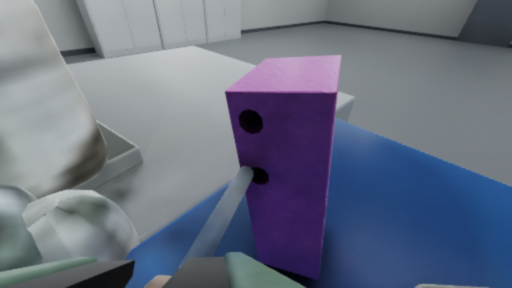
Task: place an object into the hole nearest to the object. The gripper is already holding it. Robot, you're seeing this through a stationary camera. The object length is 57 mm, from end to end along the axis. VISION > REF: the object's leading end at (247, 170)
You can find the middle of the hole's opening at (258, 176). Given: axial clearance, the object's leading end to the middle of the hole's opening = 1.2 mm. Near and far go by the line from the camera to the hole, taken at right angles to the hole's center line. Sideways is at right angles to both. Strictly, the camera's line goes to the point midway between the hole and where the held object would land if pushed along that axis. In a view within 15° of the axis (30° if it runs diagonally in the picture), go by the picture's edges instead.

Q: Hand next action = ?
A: Shift the object 5 mm right and 1 mm farther from the camera. Then guide it straight in.
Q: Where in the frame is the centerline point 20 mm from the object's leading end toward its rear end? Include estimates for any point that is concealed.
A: (223, 214)
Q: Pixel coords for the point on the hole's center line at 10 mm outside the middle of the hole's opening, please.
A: (249, 195)
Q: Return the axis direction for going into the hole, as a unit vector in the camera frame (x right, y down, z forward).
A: [0.34, -0.55, 0.77]
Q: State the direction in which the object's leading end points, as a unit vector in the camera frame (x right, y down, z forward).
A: [0.33, -0.57, 0.76]
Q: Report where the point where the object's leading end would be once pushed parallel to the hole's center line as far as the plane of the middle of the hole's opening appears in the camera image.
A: (248, 168)
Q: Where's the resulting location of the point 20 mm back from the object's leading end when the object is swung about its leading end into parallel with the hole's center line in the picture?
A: (223, 212)
